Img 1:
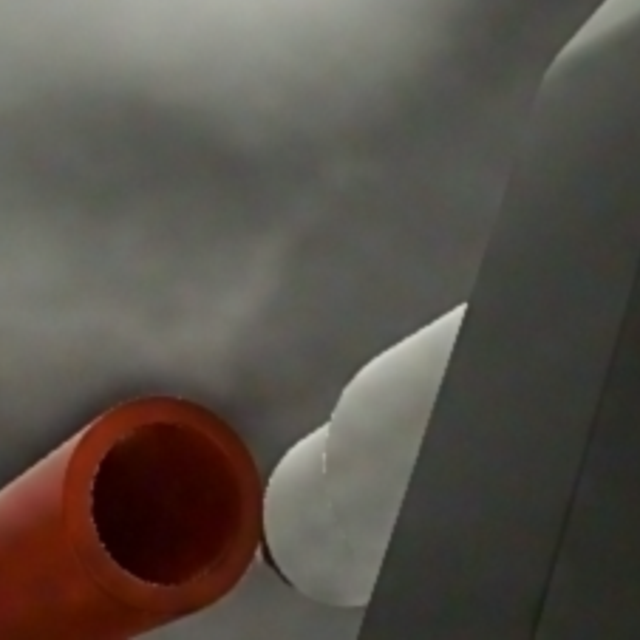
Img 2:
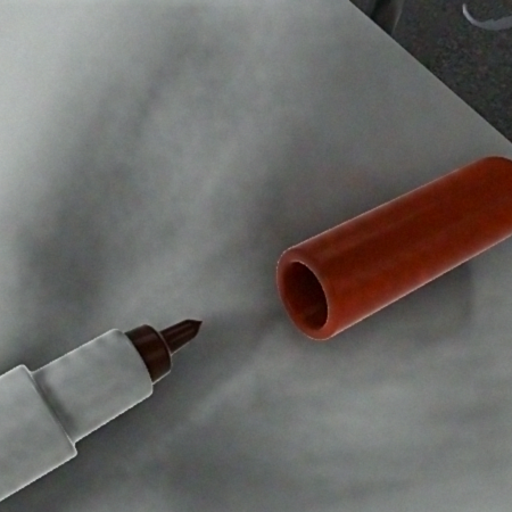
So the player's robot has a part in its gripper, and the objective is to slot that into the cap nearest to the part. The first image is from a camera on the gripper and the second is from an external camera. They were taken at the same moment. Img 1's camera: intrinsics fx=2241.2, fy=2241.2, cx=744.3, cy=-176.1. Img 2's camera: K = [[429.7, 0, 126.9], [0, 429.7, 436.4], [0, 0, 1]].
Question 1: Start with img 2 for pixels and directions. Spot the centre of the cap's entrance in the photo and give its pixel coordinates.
(302, 297)
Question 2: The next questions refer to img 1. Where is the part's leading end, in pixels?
(269, 554)
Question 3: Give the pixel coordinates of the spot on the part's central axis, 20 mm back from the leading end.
(395, 491)
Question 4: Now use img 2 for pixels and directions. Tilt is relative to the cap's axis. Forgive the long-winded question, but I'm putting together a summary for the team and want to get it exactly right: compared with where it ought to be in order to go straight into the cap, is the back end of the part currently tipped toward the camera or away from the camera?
Toward
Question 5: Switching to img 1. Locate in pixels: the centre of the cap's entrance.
(169, 501)
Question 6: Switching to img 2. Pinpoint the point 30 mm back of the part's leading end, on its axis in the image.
(27, 423)
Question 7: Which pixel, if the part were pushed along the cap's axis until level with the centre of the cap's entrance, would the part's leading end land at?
(317, 262)
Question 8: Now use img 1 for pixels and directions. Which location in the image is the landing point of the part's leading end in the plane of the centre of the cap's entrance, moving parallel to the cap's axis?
(141, 618)
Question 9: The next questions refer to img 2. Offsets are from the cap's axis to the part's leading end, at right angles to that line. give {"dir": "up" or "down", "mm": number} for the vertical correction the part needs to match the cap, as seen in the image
{"dir": "down", "mm": 3.9}
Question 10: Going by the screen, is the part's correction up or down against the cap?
The correction is down on the screen.
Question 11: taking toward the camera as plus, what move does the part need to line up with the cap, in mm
-7.8 mm
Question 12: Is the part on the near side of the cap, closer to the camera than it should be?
Yes
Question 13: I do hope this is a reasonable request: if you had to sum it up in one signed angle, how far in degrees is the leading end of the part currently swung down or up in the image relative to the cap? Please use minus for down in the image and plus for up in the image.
+3°
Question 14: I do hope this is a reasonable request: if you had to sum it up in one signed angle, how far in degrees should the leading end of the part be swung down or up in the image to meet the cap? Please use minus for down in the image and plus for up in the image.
-3°
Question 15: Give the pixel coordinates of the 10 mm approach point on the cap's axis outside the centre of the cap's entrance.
(250, 324)
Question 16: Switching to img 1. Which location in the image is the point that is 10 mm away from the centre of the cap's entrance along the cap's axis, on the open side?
(232, 466)
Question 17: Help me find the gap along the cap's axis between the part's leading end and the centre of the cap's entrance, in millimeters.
19.4 mm
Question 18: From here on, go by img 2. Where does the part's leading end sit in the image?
(202, 321)
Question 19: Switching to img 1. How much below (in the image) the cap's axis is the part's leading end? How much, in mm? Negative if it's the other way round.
6.5
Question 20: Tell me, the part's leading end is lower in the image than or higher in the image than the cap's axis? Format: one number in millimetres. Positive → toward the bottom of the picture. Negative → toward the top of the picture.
6.5
